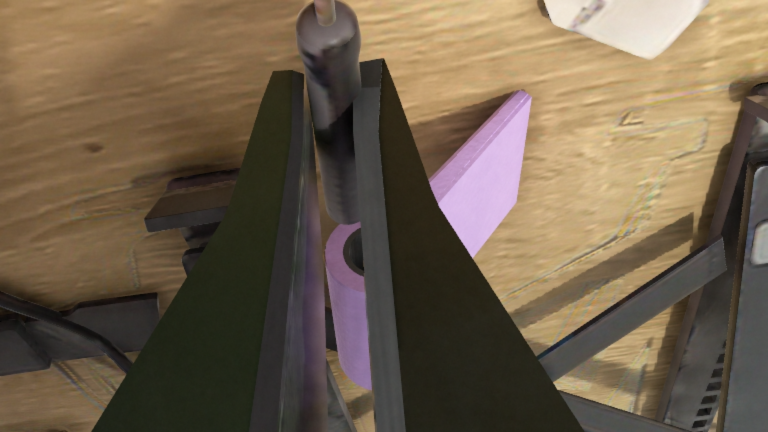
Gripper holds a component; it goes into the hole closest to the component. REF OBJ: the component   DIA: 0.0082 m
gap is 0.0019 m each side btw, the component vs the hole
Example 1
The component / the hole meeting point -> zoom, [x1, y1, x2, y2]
[210, 50, 530, 370]
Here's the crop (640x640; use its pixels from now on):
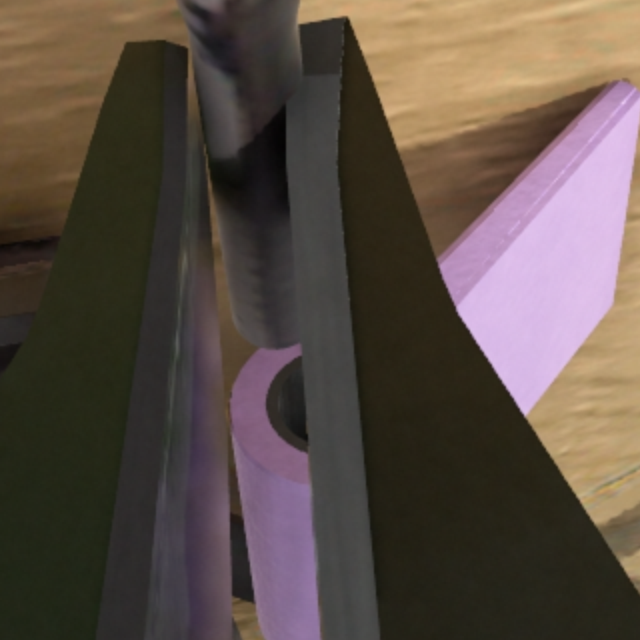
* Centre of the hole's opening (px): [335, 400]
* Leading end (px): [276, 313]
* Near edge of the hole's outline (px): [340, 447]
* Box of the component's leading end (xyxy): [232, 272, 320, 354]
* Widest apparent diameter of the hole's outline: 115 px
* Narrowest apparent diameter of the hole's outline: 90 px
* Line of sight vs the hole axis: 38°
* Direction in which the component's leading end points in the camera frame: [0.00, 0.37, 0.93]
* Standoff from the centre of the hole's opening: 18 mm
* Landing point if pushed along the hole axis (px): [287, 430]
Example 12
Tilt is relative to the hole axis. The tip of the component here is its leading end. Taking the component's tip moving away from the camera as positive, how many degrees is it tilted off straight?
19°
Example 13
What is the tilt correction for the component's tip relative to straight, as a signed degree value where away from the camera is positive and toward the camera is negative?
-19°
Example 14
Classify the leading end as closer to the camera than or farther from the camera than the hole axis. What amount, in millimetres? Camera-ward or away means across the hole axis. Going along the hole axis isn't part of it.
Closer, 3 mm
